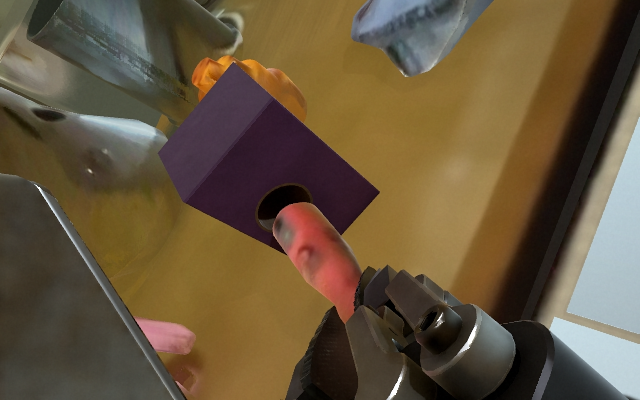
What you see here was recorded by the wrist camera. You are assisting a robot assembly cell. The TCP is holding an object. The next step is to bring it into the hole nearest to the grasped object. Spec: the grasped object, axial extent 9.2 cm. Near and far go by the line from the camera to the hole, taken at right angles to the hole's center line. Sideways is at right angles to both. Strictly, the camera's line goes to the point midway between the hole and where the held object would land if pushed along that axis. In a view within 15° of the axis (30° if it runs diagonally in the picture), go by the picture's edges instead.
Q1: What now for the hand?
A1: Shift the object 4 mm towards the camera. Then slide it straight in.
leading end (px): (292, 217)
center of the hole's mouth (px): (285, 208)
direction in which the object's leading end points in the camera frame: [-0.48, -0.55, 0.69]
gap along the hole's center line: 3 mm
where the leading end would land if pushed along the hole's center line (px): (289, 213)
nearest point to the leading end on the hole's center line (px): (288, 212)
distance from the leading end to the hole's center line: 4 mm
